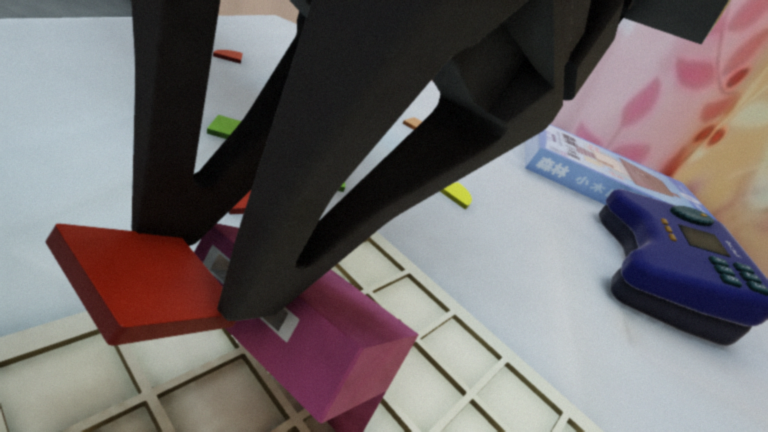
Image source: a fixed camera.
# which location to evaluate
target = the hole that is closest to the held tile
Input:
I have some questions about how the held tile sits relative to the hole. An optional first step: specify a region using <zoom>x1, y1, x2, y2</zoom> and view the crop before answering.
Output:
<zoom>0, 62, 370, 432</zoom>
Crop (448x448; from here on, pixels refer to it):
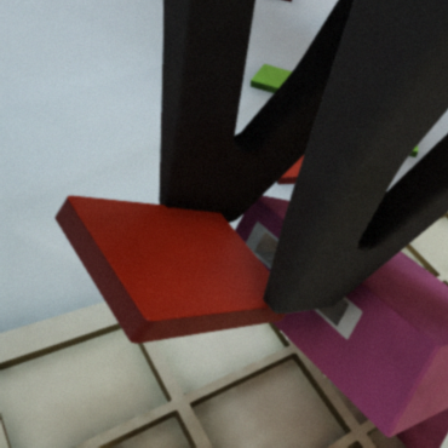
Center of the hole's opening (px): (298, 276)
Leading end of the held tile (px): (249, 262)
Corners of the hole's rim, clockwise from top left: (265, 231), (349, 304), (337, 326), (254, 251)
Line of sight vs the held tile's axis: 46°
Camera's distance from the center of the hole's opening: 9.9 cm
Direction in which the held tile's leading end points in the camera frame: [0.39, 0.13, 0.91]
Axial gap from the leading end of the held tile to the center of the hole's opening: 9.4 mm
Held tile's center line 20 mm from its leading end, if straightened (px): (131, 258)
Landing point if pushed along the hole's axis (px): (289, 264)
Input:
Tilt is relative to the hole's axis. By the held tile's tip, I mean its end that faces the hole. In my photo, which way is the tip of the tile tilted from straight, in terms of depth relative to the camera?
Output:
Away from the camera
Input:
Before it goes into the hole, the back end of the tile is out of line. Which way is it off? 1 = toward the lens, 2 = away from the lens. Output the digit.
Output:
1
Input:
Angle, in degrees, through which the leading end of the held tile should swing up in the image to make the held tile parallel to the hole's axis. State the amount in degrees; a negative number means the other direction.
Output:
-2
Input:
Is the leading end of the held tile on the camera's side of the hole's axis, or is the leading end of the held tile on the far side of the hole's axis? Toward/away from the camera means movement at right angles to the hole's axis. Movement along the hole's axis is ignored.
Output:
Far side
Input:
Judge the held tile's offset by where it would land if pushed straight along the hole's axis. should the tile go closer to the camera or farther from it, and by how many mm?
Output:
closer to the camera, 2.6 mm
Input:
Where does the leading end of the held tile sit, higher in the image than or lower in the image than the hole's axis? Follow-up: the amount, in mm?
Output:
Higher, 2.1 mm
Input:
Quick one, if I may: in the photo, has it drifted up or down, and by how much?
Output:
Up, 2.1 mm
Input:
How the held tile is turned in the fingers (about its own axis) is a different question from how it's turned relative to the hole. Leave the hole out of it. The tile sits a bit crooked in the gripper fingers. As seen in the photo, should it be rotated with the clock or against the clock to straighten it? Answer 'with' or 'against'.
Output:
against
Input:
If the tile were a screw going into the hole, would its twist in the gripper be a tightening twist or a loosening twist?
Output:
It would be a tightening twist of 4 degrees.
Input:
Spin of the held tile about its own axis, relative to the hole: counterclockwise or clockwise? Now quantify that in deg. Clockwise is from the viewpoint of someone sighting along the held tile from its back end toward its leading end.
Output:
Clockwise, 9°
